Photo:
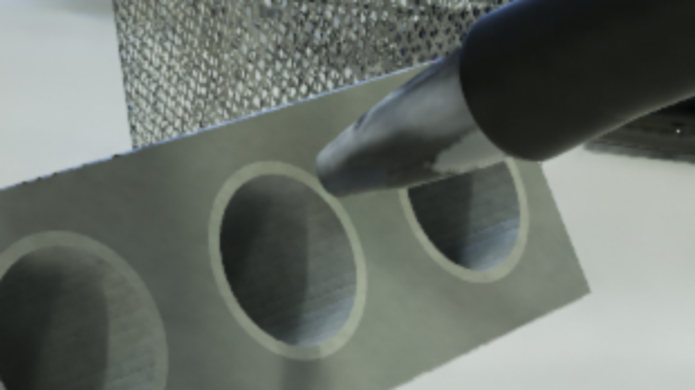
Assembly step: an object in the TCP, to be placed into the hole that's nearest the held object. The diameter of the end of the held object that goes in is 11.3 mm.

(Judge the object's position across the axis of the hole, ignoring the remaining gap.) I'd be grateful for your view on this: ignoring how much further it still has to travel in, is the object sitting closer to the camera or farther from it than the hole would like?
farther

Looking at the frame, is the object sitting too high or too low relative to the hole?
Too high
